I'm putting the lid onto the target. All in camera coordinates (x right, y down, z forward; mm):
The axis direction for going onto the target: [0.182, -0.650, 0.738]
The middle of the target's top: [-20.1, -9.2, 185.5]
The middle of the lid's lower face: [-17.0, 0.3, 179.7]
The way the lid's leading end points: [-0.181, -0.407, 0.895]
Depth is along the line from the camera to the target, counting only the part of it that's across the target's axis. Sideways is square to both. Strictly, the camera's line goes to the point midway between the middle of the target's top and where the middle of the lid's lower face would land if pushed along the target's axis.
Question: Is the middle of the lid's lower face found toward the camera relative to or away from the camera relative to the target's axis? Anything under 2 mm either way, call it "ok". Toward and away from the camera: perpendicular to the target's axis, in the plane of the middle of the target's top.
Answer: ok
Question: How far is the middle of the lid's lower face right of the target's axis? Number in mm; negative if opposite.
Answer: 5.9
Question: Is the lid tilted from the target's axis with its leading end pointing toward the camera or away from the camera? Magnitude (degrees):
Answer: away, 24 degrees
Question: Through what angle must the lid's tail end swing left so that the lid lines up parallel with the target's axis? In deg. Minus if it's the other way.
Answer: 13
